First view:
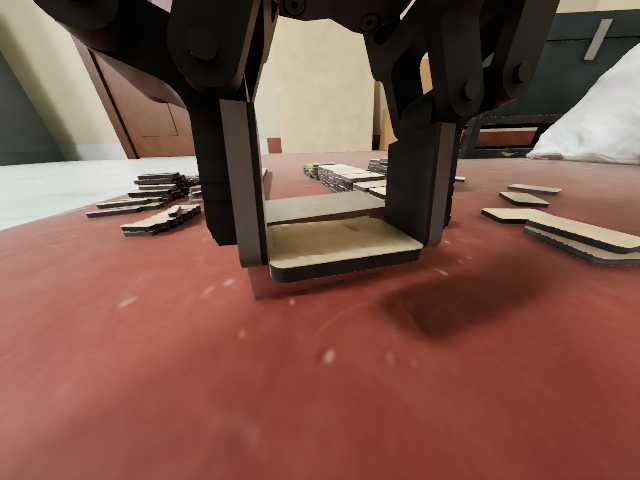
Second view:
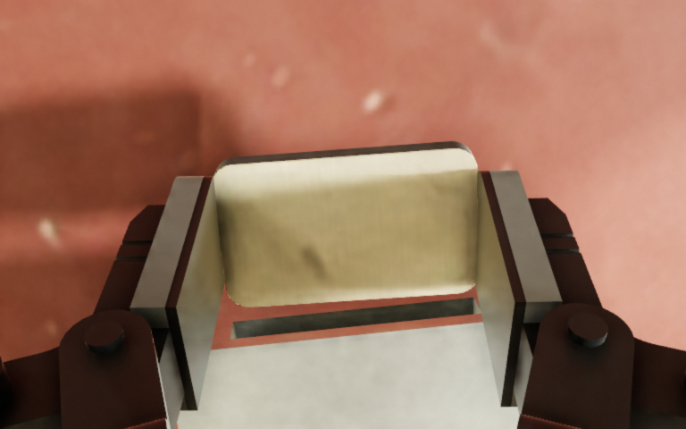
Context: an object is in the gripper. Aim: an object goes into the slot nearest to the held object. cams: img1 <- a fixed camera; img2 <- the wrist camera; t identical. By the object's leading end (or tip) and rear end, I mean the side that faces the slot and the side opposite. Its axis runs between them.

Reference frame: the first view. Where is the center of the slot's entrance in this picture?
(320, 230)
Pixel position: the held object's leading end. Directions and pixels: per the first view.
(325, 226)
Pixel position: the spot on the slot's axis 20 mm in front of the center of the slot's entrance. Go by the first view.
(337, 251)
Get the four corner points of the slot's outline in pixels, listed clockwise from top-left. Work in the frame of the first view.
(261, 231), (369, 215), (367, 228), (264, 246)
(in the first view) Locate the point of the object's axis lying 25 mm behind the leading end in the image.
(354, 257)
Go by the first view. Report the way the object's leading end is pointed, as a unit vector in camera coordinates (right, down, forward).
[-0.31, -0.43, 0.85]
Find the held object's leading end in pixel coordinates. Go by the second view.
(353, 295)
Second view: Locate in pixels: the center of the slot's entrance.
(355, 317)
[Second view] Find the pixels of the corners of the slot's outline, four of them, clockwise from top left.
(232, 321), (473, 297), (481, 313), (230, 339)
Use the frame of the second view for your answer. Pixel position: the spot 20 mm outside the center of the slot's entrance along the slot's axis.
(347, 226)
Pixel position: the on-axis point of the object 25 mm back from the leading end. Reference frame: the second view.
(343, 171)
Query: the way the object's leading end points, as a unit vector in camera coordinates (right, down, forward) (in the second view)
[0.08, 0.93, 0.37]
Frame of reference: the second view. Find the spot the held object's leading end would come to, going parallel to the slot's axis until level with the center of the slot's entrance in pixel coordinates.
(356, 329)
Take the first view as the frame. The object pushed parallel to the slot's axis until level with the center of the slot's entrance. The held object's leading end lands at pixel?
(319, 220)
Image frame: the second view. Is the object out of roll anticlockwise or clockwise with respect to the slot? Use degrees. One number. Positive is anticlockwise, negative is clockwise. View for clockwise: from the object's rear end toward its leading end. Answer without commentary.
-4
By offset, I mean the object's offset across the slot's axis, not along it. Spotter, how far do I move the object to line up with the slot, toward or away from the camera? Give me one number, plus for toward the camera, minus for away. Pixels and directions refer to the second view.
-4.7 mm
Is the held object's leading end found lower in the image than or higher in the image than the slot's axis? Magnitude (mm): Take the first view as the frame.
higher, 4.7 mm
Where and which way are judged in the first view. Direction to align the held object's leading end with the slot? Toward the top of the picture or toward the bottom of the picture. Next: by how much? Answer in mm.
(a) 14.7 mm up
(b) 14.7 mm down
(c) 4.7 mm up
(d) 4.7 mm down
d
